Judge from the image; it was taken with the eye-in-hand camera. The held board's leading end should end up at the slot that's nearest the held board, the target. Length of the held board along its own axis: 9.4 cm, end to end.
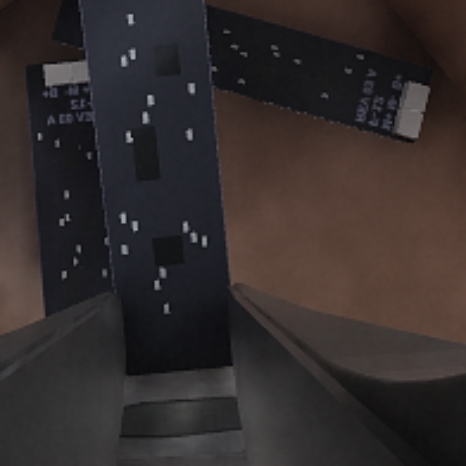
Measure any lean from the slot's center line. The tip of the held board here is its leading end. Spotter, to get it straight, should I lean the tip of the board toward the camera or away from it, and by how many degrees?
Away from the camera, 5°
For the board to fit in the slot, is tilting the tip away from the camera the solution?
Yes
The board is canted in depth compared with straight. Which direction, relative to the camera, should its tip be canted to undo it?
Away from the camera
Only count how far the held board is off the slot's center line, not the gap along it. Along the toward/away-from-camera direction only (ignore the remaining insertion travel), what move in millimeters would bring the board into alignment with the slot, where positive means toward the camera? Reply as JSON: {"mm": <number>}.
{"mm": 8.7}
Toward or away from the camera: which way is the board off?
Away from the camera
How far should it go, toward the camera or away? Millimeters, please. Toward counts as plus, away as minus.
+8.7 mm
